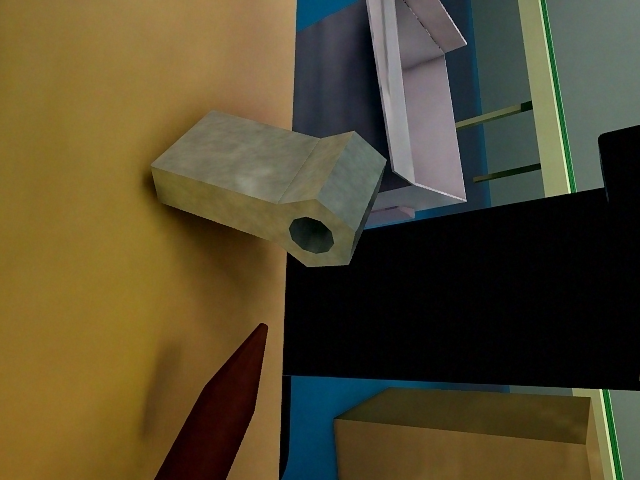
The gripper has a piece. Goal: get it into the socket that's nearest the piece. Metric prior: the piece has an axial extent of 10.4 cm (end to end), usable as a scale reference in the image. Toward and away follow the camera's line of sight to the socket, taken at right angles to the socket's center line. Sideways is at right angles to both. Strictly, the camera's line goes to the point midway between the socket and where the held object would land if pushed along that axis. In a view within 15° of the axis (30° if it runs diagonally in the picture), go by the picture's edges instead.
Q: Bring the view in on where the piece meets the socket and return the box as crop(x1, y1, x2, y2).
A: crop(150, 150, 480, 480)
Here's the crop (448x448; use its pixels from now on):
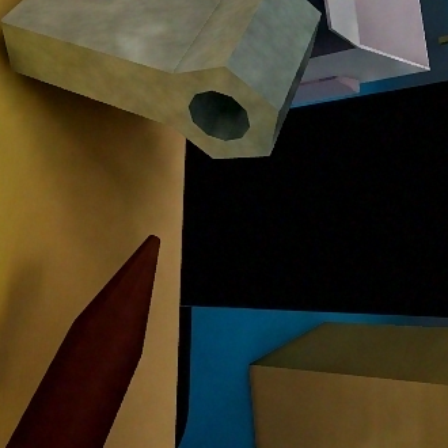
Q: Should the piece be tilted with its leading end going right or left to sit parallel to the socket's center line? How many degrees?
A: right, 2°
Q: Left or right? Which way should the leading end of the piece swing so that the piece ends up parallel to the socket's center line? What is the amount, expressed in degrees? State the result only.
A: right, 2°
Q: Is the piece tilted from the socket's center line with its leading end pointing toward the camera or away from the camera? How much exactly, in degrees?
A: away, 5°
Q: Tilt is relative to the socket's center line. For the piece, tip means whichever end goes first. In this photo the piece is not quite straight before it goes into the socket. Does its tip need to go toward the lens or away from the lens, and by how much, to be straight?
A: Toward the lens, 5°
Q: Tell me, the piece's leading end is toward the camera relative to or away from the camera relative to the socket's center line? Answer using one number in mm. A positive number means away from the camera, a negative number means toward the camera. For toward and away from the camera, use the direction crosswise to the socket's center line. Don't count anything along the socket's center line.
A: -2
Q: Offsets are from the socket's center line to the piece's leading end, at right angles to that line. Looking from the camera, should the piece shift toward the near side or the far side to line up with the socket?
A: Far side
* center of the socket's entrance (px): [218, 116]
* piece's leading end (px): [154, 239]
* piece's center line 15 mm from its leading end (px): [111, 327]
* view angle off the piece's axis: 56°
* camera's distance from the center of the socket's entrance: 10.7 cm
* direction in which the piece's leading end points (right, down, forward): [0.27, -0.62, 0.74]
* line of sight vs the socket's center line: 48°
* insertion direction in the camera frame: [0.33, -0.66, 0.67]
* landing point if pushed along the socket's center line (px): [222, 111]
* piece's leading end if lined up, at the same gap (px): [151, 243]
